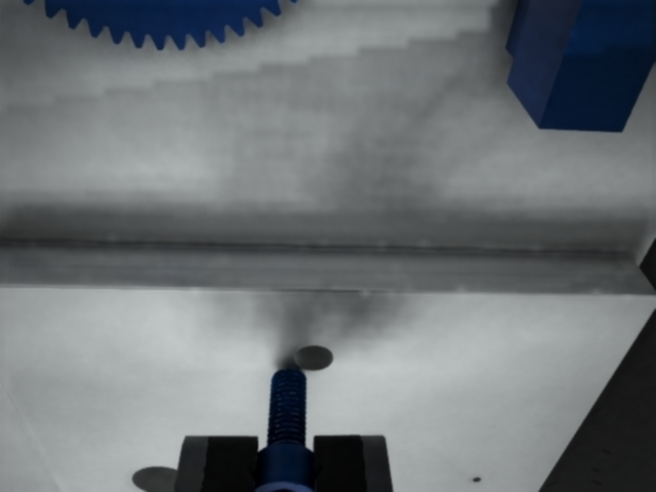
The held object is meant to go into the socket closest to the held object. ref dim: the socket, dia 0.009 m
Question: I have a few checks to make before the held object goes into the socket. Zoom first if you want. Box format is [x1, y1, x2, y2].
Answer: [190, 272, 410, 492]
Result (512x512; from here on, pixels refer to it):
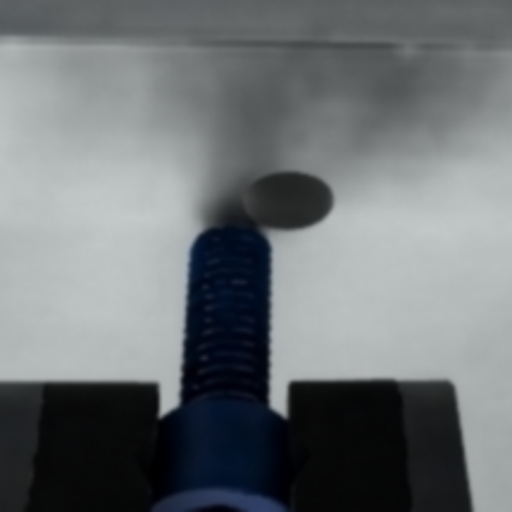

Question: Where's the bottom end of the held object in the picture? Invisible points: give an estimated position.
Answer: [230, 247]

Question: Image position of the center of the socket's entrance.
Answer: [288, 202]

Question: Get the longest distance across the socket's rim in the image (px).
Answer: 88 px

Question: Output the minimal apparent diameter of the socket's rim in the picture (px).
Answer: 56 px

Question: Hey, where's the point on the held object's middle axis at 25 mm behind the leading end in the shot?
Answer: [221, 486]

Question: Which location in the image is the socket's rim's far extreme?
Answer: [288, 230]

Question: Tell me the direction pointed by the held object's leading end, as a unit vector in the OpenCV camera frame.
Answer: [-0.02, -0.63, 0.77]

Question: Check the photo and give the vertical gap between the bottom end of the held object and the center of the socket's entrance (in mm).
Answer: 2.4 mm

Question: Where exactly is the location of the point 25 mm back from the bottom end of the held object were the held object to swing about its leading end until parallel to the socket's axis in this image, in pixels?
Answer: [223, 488]

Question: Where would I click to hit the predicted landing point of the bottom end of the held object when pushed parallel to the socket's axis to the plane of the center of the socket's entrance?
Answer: [231, 227]

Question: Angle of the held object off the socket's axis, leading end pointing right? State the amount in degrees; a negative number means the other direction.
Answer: 0

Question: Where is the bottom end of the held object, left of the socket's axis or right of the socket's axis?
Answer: Left

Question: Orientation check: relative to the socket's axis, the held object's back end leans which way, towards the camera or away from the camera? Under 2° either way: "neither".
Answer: neither

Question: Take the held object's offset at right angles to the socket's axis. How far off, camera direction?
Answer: 4.1 mm too far from the camera.
